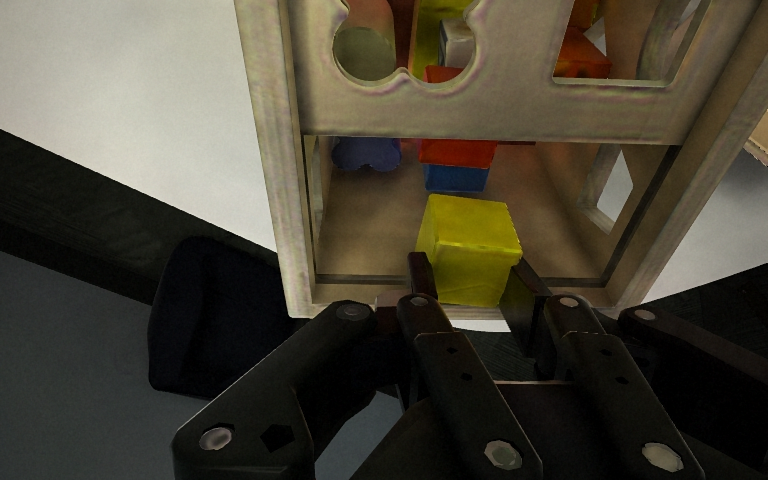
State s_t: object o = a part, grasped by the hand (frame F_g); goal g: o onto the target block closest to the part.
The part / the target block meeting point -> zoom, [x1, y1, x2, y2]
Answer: [330, 50, 560, 280]
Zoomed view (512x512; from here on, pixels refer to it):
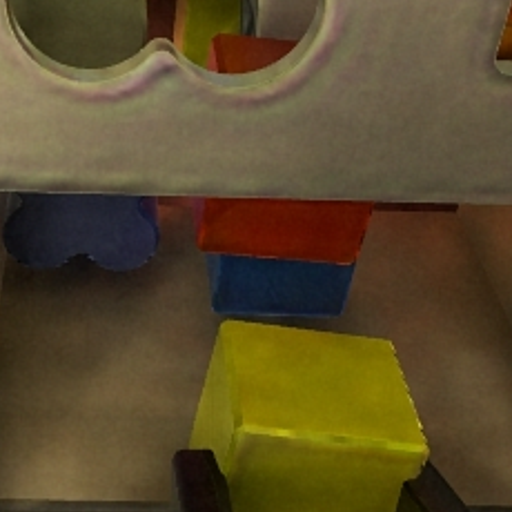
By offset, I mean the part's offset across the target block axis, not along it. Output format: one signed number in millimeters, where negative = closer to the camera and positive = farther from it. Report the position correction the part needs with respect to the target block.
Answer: 3
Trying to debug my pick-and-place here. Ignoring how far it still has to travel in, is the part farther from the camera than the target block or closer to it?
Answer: Closer
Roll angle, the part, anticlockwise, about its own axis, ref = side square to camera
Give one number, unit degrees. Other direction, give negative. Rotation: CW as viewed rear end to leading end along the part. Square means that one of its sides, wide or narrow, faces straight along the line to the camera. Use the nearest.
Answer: -23
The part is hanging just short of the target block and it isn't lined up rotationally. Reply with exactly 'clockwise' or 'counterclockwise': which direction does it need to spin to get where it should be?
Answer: counterclockwise
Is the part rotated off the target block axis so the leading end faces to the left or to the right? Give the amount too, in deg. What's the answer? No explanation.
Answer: 0 deg
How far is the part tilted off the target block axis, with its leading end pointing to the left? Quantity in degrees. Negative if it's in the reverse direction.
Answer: 0
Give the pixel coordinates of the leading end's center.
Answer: [286, 394]
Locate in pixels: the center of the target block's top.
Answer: [288, 261]
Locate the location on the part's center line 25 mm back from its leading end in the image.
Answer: [305, 495]
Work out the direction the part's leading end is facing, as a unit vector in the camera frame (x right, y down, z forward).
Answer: [0.00, -0.66, 0.75]
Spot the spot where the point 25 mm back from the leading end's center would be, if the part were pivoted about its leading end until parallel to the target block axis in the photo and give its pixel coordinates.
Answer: [306, 496]
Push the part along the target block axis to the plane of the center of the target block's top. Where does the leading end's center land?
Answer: [259, 257]
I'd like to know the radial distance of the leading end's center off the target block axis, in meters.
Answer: 0.006 m
